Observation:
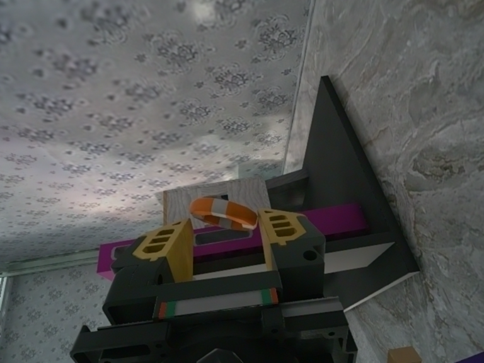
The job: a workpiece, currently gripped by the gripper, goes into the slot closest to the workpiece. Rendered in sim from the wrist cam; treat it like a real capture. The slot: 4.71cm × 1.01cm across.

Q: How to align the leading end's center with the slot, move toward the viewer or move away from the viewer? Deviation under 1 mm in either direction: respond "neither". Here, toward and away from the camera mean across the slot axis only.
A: Away
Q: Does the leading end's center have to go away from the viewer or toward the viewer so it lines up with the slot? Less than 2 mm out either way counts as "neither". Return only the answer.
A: Away
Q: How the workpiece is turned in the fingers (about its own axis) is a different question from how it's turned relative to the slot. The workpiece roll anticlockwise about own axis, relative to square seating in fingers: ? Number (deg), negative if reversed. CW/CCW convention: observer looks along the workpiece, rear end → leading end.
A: -19
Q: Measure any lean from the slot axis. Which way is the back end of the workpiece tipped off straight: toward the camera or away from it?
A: The back end is tipped toward the camera.
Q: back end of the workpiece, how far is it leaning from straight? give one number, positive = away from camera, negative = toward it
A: -11°
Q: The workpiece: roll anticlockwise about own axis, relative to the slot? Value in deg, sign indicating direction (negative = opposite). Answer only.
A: -21
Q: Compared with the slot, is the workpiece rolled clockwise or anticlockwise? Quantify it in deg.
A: Clockwise, 21°
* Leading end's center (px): (227, 222)
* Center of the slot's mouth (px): (222, 235)
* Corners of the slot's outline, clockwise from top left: (194, 234), (248, 225), (250, 236), (195, 245)
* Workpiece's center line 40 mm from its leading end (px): (220, 208)
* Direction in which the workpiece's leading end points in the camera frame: [0.05, 0.36, 0.93]
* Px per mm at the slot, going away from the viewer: 1.1
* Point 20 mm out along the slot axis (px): (219, 226)
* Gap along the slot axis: 32 mm
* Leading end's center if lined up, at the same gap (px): (217, 220)
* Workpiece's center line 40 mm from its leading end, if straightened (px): (220, 197)
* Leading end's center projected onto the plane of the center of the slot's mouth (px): (231, 238)
